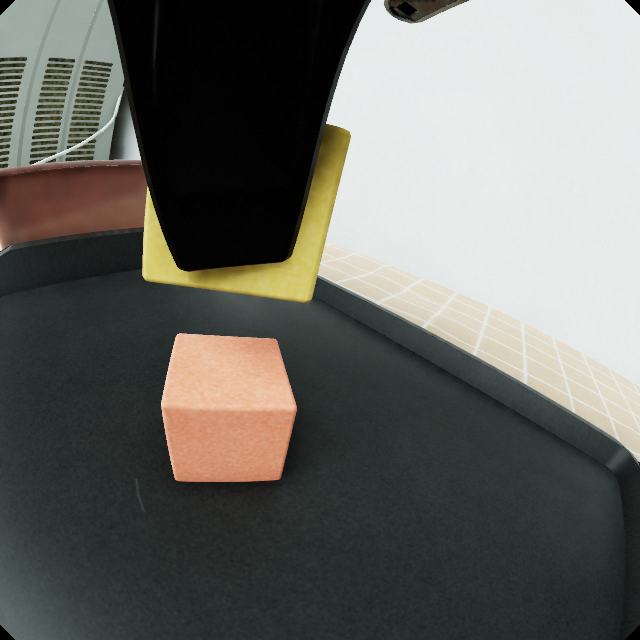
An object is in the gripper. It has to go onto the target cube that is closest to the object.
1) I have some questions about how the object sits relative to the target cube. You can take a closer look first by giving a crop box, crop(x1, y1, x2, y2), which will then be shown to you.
crop(130, 200, 370, 440)
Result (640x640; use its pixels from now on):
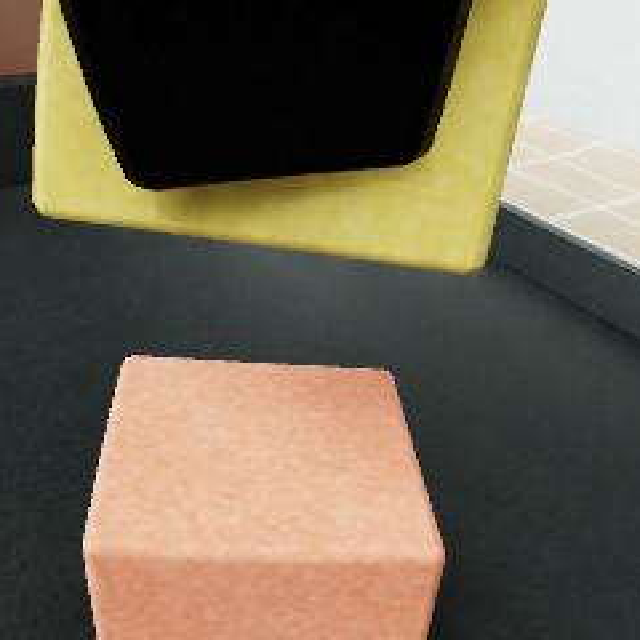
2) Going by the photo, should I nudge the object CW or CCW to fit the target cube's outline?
Nudge it 7° CCW.
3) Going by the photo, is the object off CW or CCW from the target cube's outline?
It's off 7° CW.
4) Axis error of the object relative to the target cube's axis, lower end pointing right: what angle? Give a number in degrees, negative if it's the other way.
-1
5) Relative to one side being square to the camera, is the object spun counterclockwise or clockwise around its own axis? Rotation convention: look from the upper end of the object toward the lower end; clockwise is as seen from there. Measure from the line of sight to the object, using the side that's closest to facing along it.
clockwise
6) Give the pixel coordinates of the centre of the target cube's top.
(261, 440)
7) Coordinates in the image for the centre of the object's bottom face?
(277, 178)
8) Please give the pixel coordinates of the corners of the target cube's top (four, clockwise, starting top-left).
(123, 349), (394, 364), (450, 553), (79, 546)
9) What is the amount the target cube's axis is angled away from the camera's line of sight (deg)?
53 degrees
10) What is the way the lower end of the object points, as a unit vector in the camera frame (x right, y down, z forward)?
[-0.22, 0.88, 0.42]
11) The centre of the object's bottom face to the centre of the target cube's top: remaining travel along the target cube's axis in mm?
29.1 mm
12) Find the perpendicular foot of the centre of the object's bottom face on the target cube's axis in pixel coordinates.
(283, 180)
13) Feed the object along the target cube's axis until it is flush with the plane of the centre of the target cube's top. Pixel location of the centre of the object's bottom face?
(255, 438)
